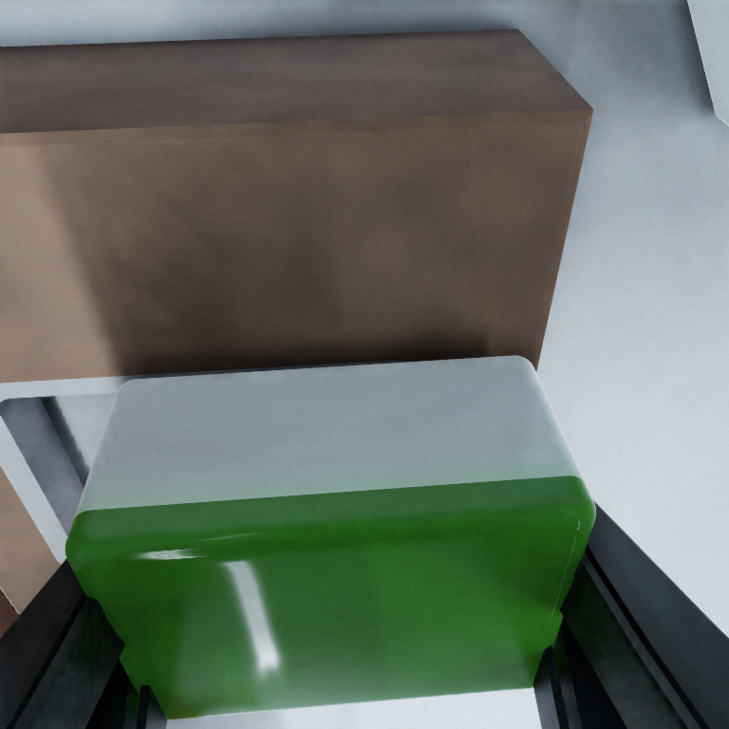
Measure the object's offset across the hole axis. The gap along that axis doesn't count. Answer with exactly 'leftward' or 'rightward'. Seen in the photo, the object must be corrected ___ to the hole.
leftward
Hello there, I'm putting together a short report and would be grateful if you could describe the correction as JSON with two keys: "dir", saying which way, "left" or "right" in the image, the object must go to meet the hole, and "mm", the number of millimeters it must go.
{"dir": "left", "mm": 17.3}
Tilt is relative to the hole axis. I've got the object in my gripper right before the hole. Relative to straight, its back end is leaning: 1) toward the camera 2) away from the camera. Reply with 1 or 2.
1
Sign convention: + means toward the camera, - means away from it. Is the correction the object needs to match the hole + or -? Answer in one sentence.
The correction is -.
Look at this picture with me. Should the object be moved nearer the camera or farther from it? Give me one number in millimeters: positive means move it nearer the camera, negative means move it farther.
-10.7 mm
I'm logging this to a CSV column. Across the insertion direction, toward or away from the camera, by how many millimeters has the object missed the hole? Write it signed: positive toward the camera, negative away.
10.7
